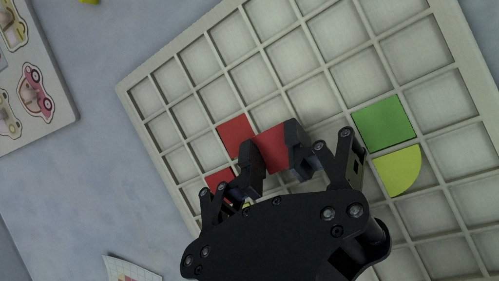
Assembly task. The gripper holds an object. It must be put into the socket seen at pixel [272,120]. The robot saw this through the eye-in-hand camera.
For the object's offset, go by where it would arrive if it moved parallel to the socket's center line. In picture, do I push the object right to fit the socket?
No
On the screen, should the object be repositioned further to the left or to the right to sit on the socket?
It should be repositioned further to the left.
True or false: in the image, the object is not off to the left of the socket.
True
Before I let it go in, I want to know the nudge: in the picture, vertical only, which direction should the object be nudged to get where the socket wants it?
Up
